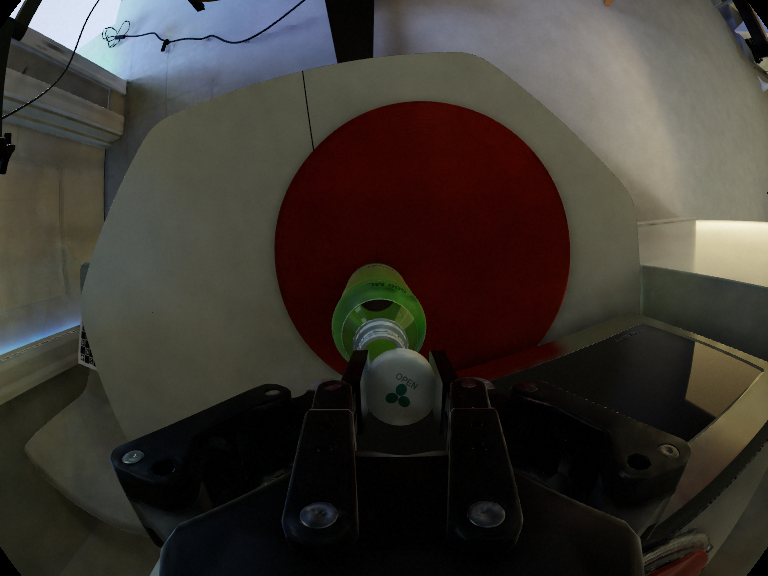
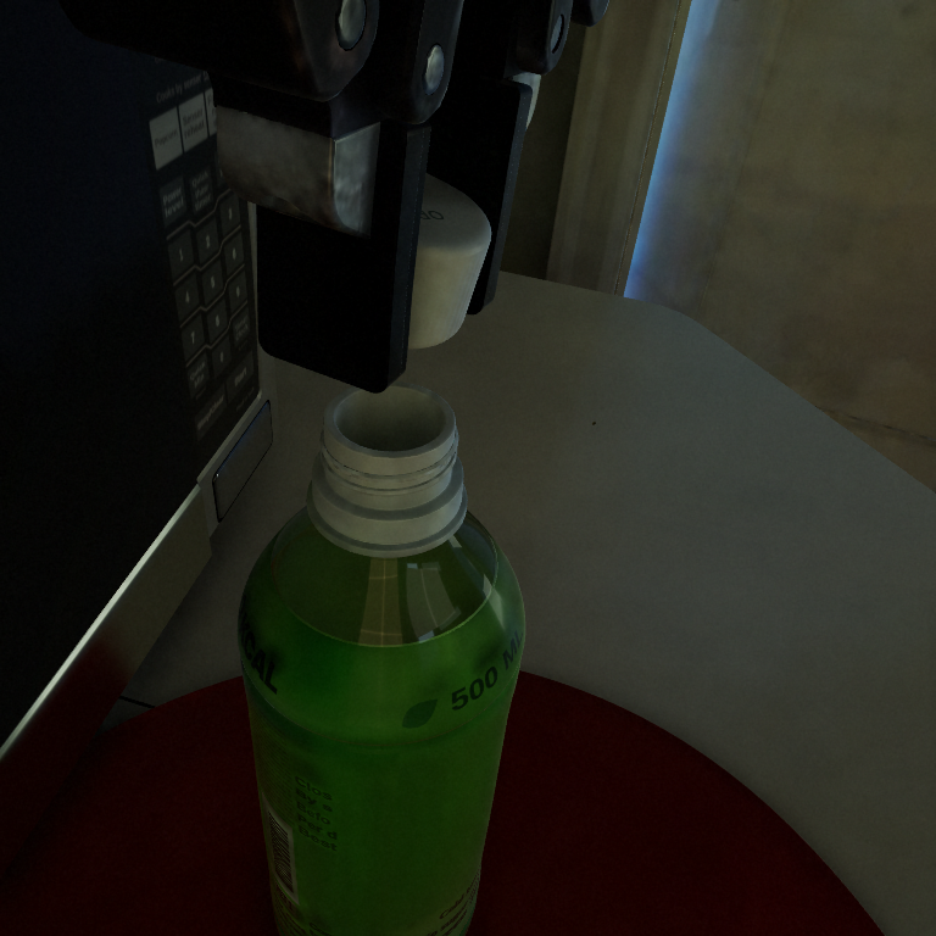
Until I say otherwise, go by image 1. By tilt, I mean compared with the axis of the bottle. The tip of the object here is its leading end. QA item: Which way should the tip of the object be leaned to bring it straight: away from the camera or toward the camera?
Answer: The tip should be leaned 12° toward the camera.
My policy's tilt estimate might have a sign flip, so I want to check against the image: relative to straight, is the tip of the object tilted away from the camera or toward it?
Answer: The tip is tilted away from the camera.
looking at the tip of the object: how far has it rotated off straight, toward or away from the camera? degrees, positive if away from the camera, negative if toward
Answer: +12°
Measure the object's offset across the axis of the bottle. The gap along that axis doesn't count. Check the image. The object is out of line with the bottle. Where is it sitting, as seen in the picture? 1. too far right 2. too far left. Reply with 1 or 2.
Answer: 1
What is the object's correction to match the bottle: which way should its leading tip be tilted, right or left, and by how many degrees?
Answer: Left, 3 degrees
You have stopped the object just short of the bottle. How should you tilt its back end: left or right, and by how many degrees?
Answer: Right, 3°
